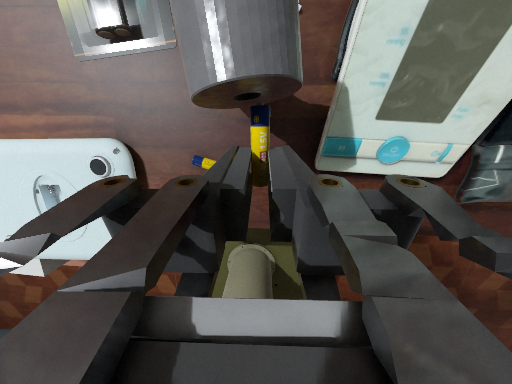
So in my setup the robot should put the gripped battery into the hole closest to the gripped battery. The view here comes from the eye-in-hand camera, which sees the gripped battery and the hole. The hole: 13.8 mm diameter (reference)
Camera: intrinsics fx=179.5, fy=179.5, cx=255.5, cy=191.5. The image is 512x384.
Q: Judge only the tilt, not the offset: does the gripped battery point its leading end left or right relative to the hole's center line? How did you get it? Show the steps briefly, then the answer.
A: Leading end at [260, 102]
30 mm back along its center line: [260, 161]
If it were straight, that would be at [267, 161]
The difference has a component of 6.9 px left
At about 1.78 px/mm, that's 6.9 / 1.78 = 3.9 mm
Its back end leans asin(3.9 / 30) = 7° that way, so its leading end points right
So: Right
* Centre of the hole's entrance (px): [247, 96]
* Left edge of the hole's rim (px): [233, 98]
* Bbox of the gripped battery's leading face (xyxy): [250, 101, 269, 103]
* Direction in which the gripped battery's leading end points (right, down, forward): [-0.01, -0.93, -0.38]
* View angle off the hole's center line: 77 degrees
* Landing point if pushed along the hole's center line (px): [259, 96]
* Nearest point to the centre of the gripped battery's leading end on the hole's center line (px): [248, 103]
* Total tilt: 10 degrees
